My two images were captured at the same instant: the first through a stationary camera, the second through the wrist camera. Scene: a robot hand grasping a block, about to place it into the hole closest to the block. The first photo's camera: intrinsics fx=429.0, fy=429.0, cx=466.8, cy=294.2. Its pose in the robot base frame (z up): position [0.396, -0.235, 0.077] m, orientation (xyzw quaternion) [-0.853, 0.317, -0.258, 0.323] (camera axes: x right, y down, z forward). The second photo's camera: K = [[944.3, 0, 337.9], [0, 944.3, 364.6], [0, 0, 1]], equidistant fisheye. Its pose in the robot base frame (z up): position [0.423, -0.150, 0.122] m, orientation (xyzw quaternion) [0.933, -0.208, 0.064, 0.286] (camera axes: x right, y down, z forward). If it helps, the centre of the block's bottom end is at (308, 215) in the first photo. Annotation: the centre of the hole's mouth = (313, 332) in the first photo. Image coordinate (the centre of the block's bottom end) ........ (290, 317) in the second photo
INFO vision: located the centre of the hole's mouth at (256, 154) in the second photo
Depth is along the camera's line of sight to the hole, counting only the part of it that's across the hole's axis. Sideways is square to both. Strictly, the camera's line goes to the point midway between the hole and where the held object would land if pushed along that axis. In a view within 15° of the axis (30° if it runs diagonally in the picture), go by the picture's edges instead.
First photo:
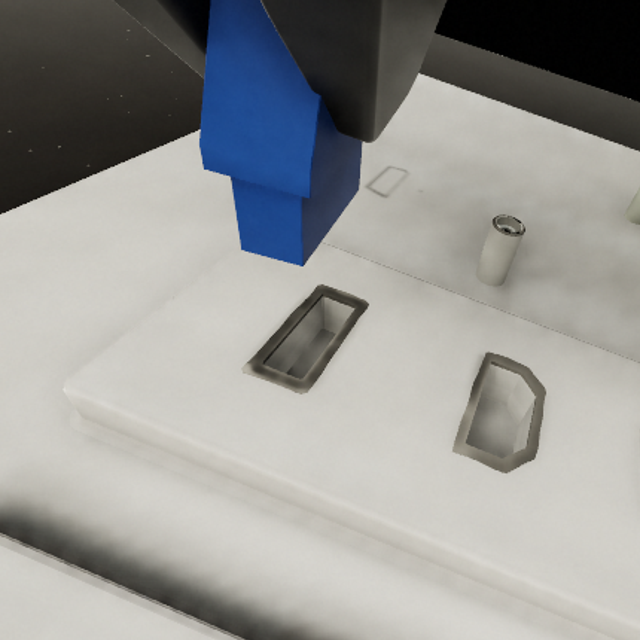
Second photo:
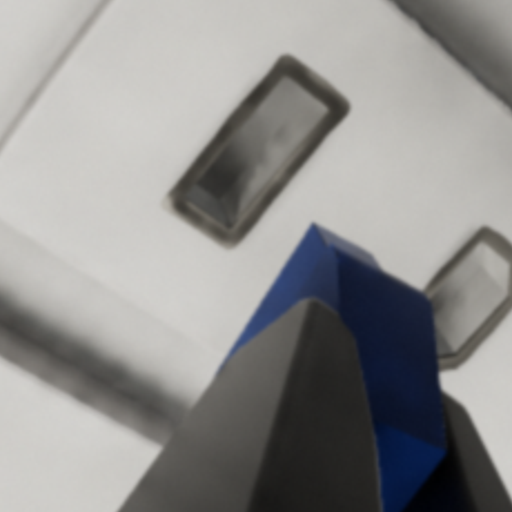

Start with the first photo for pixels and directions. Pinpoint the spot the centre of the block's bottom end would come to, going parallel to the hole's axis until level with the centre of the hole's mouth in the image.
(309, 362)
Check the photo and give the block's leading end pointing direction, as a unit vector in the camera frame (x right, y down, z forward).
[-0.23, 0.72, 0.65]
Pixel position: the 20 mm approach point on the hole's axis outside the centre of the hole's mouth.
(313, 244)
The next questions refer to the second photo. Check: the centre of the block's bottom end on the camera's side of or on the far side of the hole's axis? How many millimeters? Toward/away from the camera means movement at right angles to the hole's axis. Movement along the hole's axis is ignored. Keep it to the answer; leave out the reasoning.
far side, 5.3 mm
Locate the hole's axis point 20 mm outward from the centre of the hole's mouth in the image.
(288, 214)
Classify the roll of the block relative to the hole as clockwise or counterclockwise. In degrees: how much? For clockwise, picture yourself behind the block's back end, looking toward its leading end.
counterclockwise, 7.8 degrees
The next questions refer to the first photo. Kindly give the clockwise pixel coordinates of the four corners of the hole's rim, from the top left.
(322, 292), (357, 306), (302, 380), (260, 363)
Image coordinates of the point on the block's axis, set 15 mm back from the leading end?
(305, 90)
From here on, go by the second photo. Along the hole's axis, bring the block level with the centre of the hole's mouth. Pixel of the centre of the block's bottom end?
(243, 205)
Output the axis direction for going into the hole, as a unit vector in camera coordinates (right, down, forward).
[-0.24, -0.51, 0.83]
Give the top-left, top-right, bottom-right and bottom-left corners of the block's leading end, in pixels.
(312, 221), (372, 253), (270, 404), (211, 379)
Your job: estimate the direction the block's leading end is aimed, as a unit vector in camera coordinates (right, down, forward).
[-0.24, -0.50, 0.84]
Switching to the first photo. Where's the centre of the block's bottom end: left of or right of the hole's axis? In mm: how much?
left, 0.6 mm
